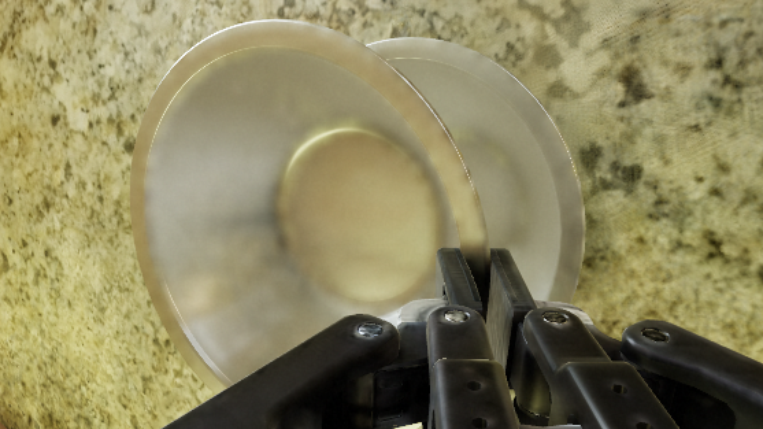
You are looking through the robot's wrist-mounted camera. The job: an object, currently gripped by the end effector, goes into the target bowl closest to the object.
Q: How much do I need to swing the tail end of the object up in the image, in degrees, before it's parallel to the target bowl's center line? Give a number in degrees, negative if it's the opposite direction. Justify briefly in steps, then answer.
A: Leading end at [357, 220]
30 mm back along its center line: [311, 239]
If it were straight, that would be at [311, 231]
The difference has a component of 7.4 px down in the image
At about 2.9 px/mm, that's 7.4 / 2.9 = 2.6 mm
Its tail end leans asin(2.6 / 30) = 5° that way, so its leading end points up in the image
So: +5
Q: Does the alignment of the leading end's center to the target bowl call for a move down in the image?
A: yes
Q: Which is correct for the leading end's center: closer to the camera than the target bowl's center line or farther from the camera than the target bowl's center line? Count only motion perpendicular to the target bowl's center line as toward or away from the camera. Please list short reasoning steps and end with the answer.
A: Leading end at [357, 220], target bowl at [397, 226]
Gap along the axis ≈ 10.2 mm
Pushed straight in, it lands at [370, 216]
Its miss has a component of 23.0 px farther from the camera
Scale that way ≈ 2.17 px/mm
Offset = 23.0 / 2.17 = 10.6 mm
So: farther
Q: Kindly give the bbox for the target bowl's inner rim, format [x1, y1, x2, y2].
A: [271, 58, 561, 381]
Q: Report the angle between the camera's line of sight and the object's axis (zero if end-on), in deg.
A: 34
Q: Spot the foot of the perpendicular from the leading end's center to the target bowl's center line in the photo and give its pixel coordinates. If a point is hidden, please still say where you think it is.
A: [384, 229]
